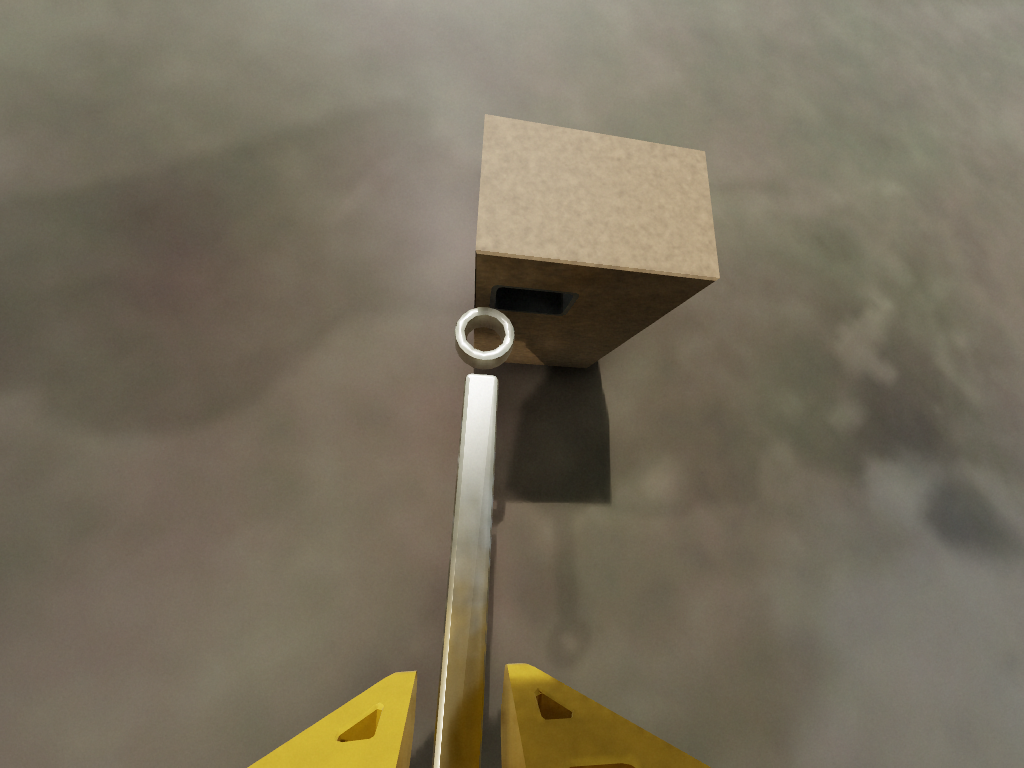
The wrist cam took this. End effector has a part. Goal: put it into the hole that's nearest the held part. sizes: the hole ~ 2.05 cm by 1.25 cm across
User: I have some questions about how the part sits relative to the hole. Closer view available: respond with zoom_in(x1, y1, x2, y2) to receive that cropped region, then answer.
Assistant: zoom_in(360, 180, 700, 520)
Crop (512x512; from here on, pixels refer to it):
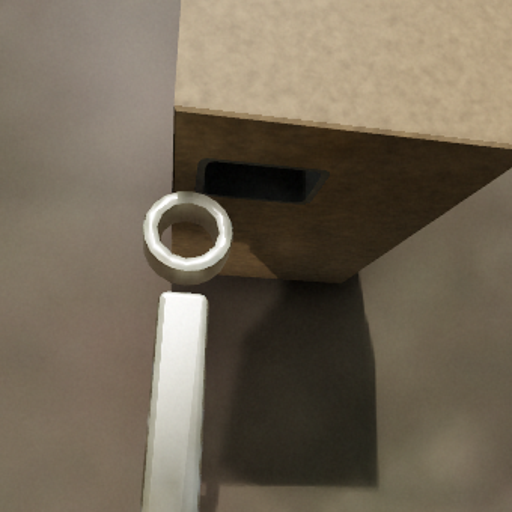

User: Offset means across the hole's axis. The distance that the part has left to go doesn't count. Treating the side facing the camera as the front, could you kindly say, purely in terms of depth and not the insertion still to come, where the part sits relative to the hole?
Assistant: In front of it

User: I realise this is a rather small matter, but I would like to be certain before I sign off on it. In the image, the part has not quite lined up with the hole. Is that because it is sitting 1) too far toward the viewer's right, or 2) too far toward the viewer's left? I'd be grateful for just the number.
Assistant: 2

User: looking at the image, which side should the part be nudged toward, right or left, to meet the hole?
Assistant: right

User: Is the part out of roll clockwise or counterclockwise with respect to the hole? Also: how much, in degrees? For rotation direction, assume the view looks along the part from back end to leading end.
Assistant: 0°

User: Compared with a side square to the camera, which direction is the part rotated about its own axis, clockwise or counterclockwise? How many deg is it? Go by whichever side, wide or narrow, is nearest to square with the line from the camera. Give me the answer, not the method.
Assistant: Clockwise, 1°

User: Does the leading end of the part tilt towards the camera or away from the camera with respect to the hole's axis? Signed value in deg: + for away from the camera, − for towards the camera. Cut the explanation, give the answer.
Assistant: 6

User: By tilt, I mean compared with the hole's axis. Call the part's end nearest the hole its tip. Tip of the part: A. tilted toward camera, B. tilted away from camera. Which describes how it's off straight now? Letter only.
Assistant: B

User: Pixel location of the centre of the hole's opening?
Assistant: (259, 183)

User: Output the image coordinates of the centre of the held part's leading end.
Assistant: (189, 200)

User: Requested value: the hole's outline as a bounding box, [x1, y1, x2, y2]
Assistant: [201, 160, 324, 202]

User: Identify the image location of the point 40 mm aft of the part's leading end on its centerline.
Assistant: (173, 439)

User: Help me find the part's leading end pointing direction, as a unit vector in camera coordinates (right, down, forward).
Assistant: [0.03, -0.95, 0.32]

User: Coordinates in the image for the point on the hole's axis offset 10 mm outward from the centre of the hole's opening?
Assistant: (257, 234)

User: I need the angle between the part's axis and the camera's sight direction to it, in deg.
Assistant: 59°

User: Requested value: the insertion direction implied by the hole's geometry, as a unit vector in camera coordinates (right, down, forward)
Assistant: [0.04, -0.98, 0.21]

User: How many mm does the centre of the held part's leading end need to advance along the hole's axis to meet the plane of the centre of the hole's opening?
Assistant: 6 mm

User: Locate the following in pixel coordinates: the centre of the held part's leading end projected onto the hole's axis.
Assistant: (258, 211)

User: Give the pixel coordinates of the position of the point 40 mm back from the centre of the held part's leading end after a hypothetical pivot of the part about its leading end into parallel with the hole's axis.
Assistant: (176, 439)

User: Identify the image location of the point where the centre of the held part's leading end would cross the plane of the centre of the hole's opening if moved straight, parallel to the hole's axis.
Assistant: (191, 170)
